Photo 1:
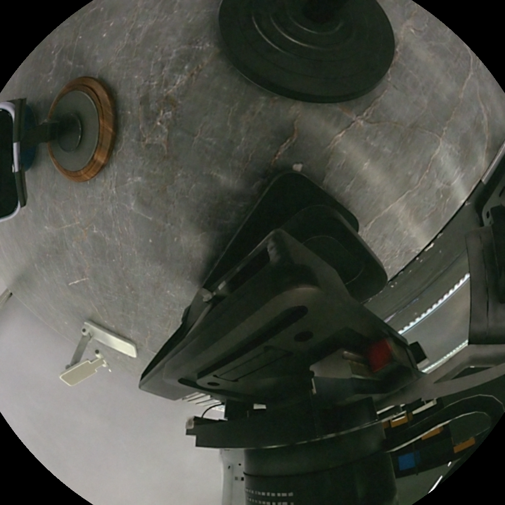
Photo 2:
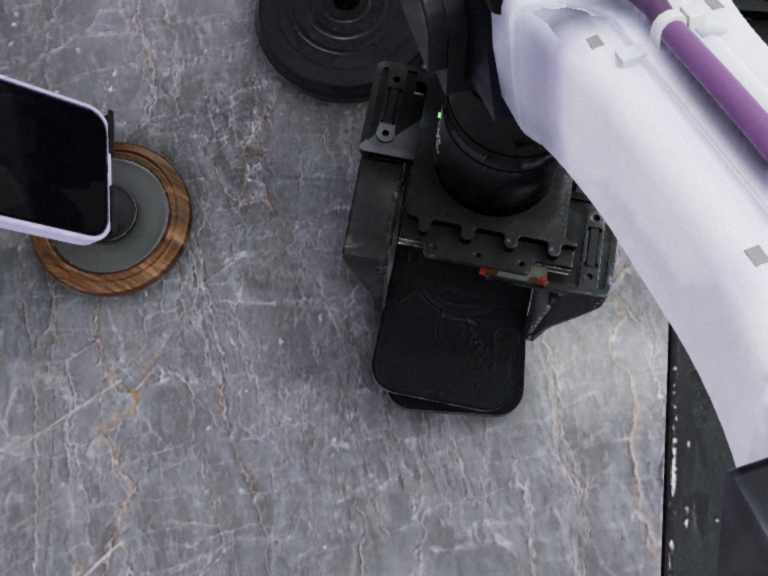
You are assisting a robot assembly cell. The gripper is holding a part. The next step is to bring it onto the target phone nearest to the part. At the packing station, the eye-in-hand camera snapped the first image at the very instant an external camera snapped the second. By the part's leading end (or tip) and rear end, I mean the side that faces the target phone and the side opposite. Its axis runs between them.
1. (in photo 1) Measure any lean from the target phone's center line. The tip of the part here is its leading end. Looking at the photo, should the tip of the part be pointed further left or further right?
It should be pointed further left.

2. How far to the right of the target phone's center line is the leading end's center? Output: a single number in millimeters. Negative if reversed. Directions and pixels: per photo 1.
0

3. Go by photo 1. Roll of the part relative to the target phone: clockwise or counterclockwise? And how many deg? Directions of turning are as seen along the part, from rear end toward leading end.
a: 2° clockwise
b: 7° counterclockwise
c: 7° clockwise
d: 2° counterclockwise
c

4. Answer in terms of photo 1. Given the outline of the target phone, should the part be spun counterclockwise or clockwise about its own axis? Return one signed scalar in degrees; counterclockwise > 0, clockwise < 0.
+7

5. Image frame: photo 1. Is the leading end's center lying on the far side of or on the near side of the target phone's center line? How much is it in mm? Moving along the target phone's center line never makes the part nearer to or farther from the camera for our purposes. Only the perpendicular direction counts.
far side, 1 mm

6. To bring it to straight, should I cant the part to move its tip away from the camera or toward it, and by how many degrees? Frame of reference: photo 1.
Tip away from the camera, 8°

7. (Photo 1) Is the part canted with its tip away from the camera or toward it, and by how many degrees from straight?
Tip toward the camera, 8°

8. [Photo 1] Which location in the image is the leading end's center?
(268, 299)

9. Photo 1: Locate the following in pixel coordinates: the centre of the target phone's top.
(268, 272)

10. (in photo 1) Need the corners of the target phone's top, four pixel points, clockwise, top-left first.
(288, 167), (365, 228), (256, 329), (194, 302)

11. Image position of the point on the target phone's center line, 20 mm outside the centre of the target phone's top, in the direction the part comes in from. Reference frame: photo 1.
(269, 289)

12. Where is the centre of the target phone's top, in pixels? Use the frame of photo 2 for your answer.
(460, 277)

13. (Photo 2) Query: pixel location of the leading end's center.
(463, 263)

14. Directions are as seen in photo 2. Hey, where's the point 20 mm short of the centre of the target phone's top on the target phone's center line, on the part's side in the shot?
(462, 267)

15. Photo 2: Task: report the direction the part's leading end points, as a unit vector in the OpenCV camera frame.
[-0.01, 0.14, 0.99]

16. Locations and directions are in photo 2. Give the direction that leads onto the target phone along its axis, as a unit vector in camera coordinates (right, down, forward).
[0.02, 0.28, 0.96]

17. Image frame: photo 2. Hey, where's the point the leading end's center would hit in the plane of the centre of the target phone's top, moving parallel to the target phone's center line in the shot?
(460, 278)

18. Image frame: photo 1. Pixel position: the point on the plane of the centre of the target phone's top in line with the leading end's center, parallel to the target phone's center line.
(268, 272)
